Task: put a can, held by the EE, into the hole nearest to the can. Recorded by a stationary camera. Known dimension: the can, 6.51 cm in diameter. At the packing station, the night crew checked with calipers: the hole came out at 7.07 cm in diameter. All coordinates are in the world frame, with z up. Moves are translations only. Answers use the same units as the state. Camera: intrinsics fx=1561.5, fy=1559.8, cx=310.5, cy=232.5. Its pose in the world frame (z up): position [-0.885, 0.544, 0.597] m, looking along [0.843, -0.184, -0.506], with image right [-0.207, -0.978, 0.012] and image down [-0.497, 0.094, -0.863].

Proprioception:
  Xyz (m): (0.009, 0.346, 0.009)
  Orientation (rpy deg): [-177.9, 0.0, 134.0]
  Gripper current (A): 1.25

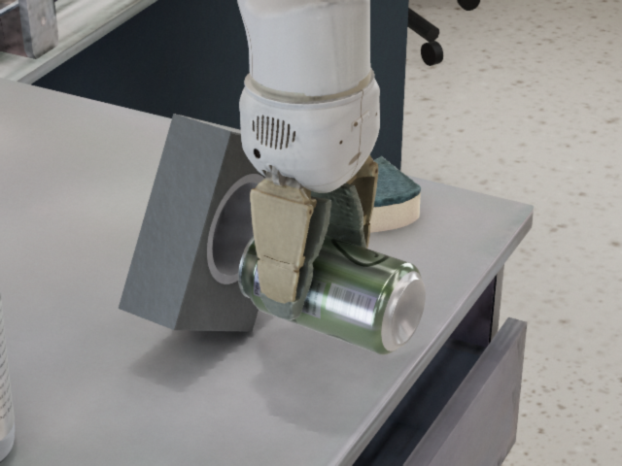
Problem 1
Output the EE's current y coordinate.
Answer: 0.346 m

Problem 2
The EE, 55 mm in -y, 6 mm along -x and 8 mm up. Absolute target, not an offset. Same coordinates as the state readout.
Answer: (0.003, 0.291, 0.017)
